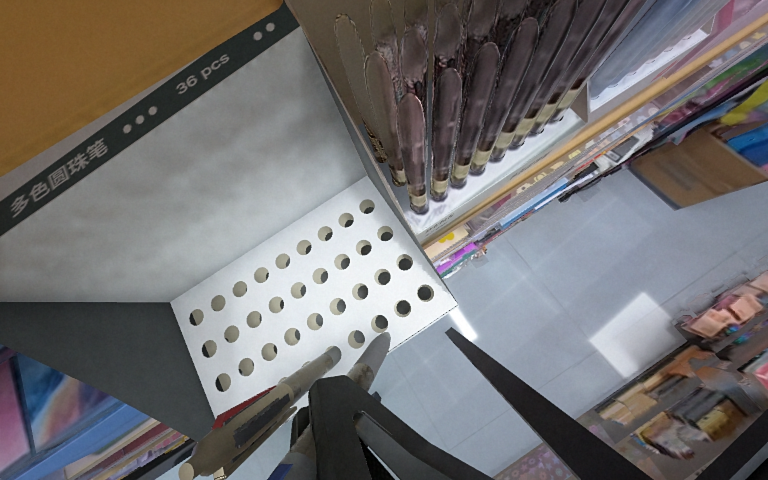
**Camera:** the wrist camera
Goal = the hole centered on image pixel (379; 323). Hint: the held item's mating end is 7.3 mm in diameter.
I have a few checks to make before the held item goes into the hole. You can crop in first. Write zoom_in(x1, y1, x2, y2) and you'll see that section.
zoom_in(350, 280, 450, 380)
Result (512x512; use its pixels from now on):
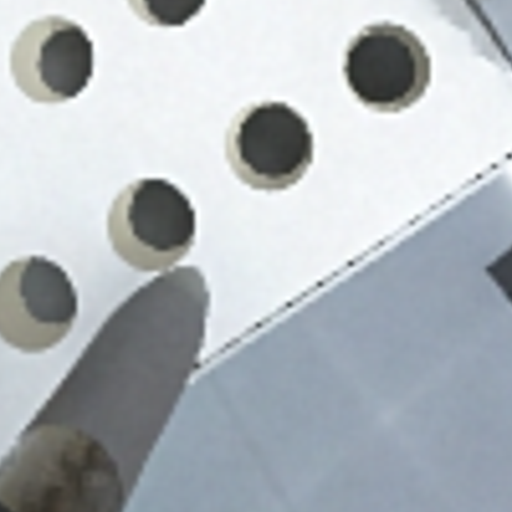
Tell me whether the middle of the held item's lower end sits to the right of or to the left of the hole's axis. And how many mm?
7 mm right
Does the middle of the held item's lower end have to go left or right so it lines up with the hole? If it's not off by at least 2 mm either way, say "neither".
left
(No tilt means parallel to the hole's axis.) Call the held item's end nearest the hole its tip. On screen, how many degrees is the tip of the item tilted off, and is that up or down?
12.3°, up
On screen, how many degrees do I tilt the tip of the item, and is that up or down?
12.3°, down
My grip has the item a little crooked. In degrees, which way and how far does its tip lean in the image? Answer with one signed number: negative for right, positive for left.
-8.0°
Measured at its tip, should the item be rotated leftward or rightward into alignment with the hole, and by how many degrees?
Leftward, 8.0°
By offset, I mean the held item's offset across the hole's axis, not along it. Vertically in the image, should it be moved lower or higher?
Higher
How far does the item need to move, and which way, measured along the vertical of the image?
5 mm toward the top
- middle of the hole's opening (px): [151, 224]
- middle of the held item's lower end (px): [193, 275]
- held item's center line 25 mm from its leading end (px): [139, 362]
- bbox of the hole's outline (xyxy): [107, 178, 195, 271]
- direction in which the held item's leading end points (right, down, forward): [0.24, 0.00, 0.97]
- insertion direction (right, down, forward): [0.11, 0.22, 0.97]
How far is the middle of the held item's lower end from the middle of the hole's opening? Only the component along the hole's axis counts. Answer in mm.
Can't tell exactly when looking along the axis: roughly 3 to 22 mm. A look from the side would help.
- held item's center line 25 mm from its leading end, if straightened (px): [172, 309]
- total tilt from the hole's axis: 14.8°
